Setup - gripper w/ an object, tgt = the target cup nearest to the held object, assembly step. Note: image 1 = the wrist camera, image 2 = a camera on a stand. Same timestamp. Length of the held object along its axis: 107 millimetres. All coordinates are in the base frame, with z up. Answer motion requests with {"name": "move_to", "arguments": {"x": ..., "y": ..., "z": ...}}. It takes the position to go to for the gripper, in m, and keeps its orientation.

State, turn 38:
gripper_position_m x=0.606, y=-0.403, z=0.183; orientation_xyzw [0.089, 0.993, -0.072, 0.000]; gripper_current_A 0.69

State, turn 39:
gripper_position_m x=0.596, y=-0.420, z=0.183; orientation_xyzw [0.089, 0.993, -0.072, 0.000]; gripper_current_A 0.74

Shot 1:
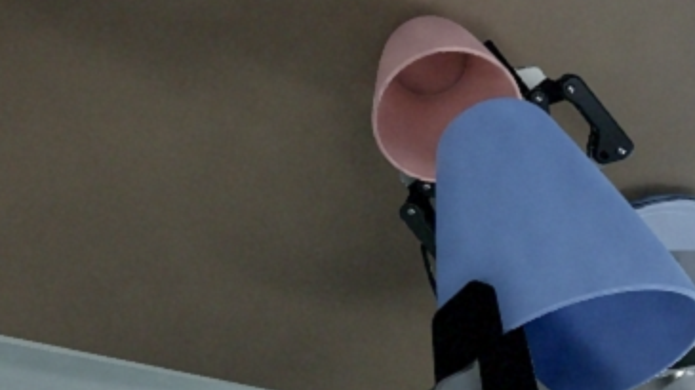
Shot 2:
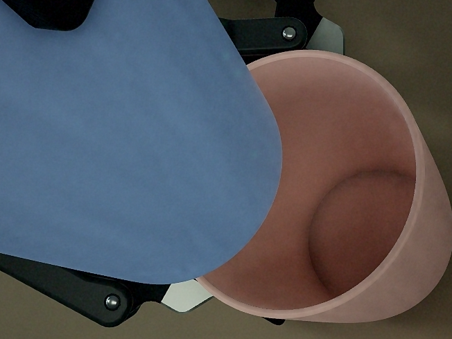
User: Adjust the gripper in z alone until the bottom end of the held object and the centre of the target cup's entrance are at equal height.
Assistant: {"name": "move_to", "arguments": {"x": 0.596, "y": -0.420, "z": 0.151}}
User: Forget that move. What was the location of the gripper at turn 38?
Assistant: x=0.606, y=-0.403, z=0.183
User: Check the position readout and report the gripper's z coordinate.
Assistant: 0.183 m
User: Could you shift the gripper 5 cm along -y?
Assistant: {"name": "move_to", "arguments": {"x": 0.596, "y": -0.470, "z": 0.183}}
